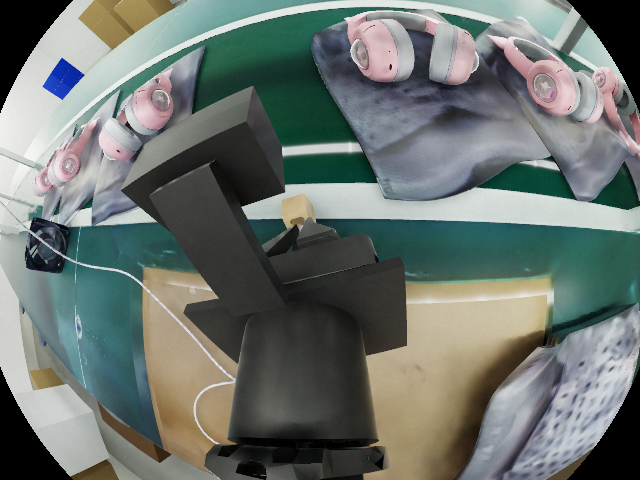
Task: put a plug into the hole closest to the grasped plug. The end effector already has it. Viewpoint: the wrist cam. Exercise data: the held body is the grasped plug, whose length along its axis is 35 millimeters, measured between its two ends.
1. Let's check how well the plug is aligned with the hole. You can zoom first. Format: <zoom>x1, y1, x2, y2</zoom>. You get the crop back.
<zoom>270, 160, 370, 260</zoom>
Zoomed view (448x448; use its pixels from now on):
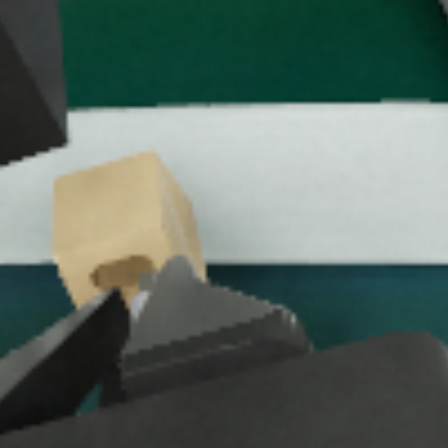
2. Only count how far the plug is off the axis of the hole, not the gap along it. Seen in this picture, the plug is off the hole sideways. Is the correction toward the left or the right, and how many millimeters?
Toward the left, 6.9 mm
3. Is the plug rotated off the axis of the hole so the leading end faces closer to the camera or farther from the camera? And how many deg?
closer, 5°
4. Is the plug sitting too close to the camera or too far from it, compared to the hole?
Too close
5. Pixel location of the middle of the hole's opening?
(123, 273)
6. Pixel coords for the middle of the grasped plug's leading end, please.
(158, 274)
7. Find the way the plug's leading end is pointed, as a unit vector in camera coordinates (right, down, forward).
[-0.11, -0.76, 0.64]
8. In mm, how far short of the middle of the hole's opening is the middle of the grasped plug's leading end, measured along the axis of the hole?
4.5 mm
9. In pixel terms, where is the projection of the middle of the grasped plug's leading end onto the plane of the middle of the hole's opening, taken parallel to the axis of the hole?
(157, 259)
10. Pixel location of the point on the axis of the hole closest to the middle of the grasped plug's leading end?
(124, 288)
